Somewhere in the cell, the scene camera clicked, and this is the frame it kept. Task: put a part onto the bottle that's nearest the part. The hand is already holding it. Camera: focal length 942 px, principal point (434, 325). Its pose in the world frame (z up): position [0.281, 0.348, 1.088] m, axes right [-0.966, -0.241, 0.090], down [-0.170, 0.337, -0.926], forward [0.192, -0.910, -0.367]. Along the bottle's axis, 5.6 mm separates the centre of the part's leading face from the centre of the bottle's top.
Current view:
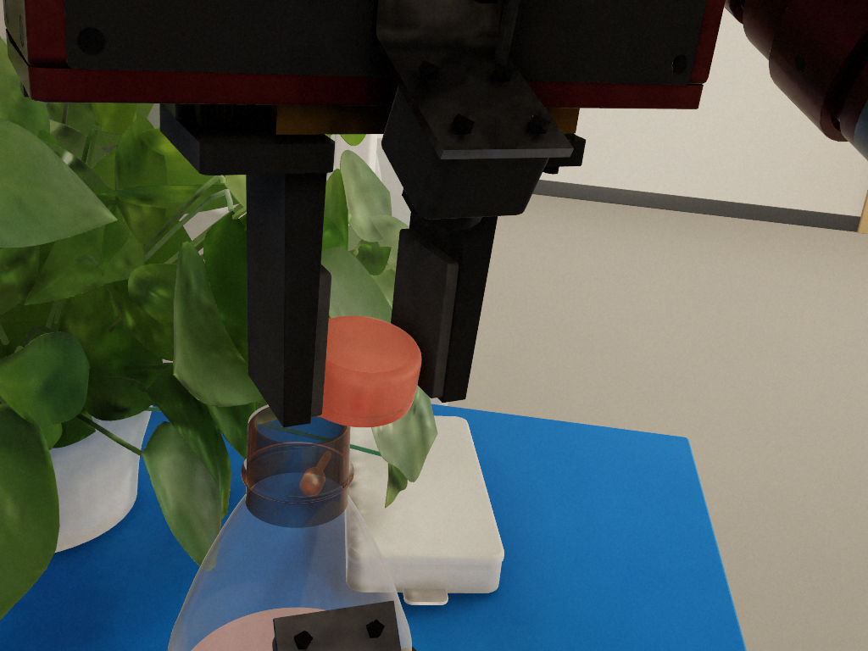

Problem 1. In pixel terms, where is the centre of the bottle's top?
(299, 422)

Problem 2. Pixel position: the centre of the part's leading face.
(355, 392)

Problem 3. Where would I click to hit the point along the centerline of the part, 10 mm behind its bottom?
(361, 360)

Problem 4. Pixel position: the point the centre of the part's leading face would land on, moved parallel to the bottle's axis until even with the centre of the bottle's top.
(354, 411)

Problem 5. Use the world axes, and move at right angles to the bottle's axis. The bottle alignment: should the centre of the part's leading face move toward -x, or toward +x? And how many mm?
+x, 10.7 mm

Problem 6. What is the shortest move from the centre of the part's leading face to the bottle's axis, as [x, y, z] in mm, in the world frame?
[10.7, 11.0, 0.0]

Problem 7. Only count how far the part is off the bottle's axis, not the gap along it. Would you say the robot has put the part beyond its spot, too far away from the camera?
Yes

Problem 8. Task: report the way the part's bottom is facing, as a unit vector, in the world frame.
[0.12, -0.15, -0.98]

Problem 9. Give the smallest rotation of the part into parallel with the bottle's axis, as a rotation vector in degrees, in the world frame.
[9, 7, 0]

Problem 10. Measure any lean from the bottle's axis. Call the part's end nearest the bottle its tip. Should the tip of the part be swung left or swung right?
It should be swung right.

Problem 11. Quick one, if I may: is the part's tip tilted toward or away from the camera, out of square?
Away

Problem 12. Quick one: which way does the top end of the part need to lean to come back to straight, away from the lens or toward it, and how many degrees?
Away from the lens, 10°
